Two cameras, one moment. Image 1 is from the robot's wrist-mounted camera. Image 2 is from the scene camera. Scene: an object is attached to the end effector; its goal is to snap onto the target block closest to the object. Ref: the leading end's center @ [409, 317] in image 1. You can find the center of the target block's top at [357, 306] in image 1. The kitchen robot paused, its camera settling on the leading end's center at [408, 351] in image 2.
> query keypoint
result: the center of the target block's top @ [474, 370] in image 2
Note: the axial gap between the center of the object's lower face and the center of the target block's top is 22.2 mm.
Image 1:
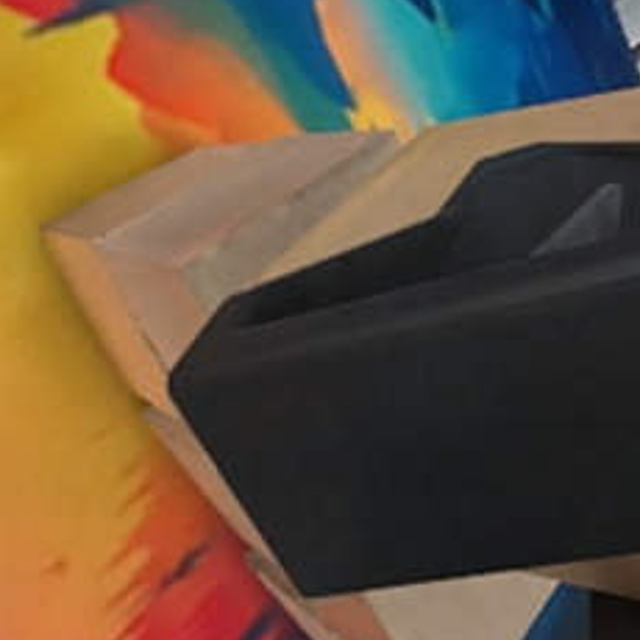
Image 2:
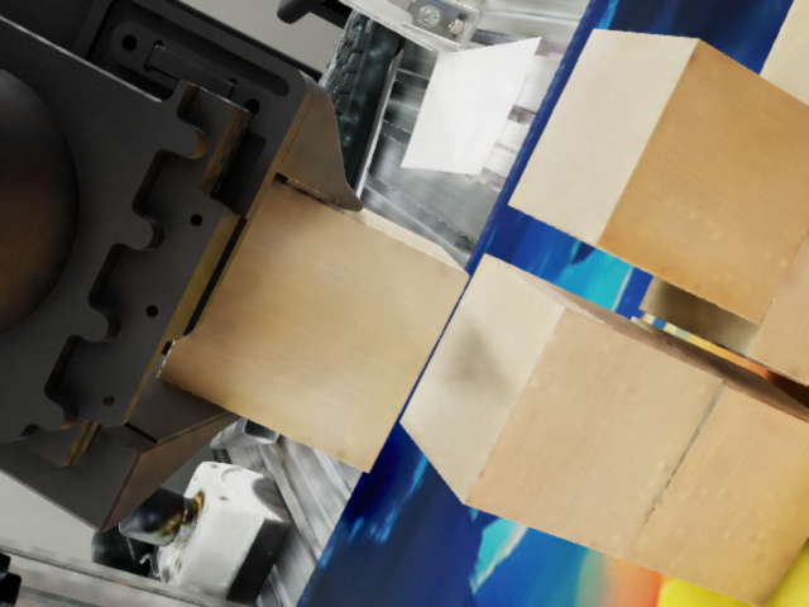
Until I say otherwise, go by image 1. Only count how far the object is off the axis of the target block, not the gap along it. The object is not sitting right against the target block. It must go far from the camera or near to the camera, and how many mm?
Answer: Far from the camera, by 2 mm.
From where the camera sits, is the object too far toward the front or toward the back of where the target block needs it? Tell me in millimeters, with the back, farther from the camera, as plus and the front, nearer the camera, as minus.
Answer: -2 mm
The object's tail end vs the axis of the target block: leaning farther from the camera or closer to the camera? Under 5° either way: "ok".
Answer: farther
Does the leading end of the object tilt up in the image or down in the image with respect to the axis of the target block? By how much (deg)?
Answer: 10° down
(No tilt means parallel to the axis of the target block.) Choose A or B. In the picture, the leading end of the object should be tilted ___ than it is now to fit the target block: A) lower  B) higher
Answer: B
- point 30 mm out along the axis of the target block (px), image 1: [442, 327]
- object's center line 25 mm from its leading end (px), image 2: [328, 313]
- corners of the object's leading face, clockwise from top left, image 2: [441, 246], [471, 276], [368, 474], [356, 413]
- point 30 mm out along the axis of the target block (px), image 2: [386, 334]
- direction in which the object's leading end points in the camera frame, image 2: [0.89, 0.43, 0.17]
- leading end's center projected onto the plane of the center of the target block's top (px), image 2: [472, 377]
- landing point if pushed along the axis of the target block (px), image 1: [349, 303]
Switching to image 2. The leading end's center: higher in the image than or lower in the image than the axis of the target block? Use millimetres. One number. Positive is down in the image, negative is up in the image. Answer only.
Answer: 2
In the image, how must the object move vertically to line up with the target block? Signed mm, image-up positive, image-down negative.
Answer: +2 mm
